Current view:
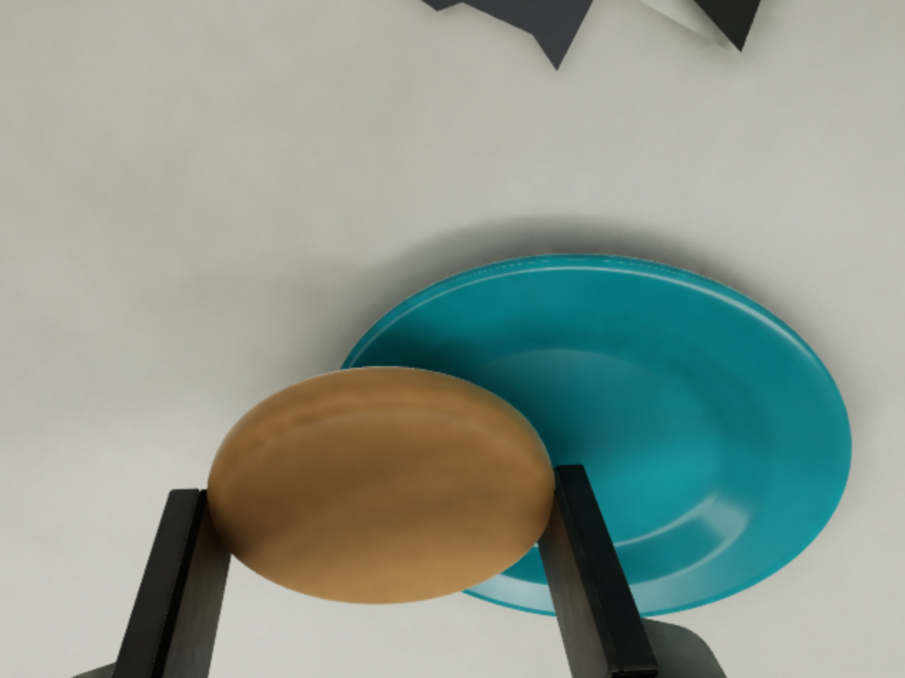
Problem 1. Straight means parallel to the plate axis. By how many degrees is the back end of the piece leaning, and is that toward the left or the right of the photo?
15°, toward the right.
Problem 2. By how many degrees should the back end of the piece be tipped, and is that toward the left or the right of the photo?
15°, toward the left.
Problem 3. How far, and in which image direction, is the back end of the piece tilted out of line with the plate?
15° to the right
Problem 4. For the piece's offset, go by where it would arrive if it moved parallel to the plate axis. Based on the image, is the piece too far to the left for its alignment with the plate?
Yes
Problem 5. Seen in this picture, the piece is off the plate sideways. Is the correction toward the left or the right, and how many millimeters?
Toward the right, 35.0 mm
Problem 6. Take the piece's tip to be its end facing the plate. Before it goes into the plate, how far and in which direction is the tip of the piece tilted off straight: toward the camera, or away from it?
3° toward the camera
